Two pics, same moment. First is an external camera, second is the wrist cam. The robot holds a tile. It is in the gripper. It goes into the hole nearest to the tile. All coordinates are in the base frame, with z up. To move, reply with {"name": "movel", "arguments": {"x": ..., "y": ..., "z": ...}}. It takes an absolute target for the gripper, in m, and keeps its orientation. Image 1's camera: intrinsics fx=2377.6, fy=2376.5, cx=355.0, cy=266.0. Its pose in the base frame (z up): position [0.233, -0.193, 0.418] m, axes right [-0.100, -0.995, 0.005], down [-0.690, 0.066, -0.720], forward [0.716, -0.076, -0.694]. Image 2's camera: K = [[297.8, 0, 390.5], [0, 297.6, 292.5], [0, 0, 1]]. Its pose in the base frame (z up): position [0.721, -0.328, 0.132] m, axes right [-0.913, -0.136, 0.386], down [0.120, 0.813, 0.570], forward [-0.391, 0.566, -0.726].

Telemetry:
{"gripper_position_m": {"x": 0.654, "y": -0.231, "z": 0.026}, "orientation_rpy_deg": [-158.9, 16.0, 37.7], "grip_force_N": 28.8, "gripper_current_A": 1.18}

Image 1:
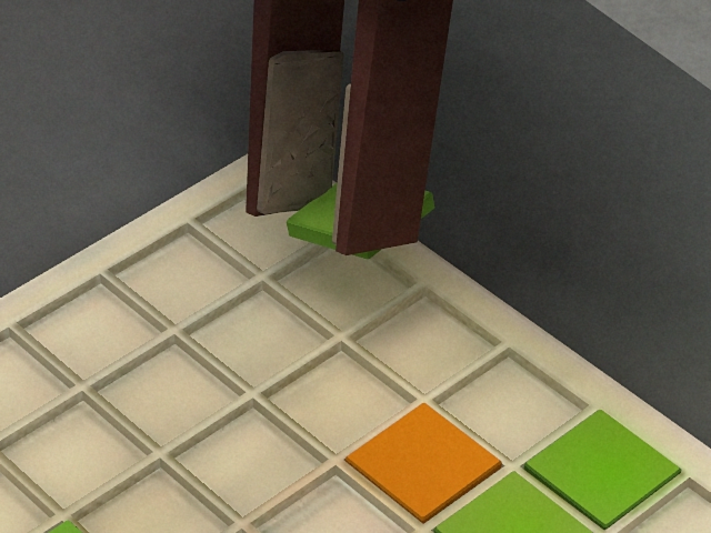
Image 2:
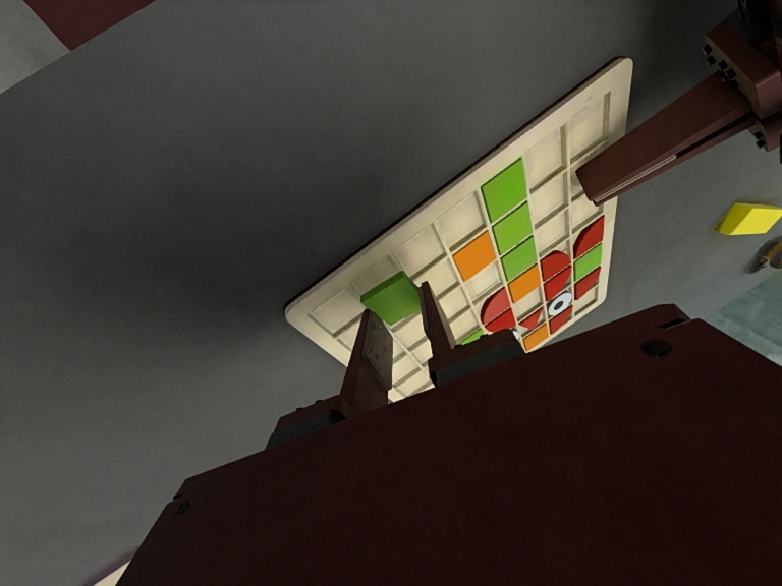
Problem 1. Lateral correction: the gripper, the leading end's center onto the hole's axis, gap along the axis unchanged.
{"name": "movel", "arguments": {"x": 0.654, "y": -0.227, "z": 0.026}}
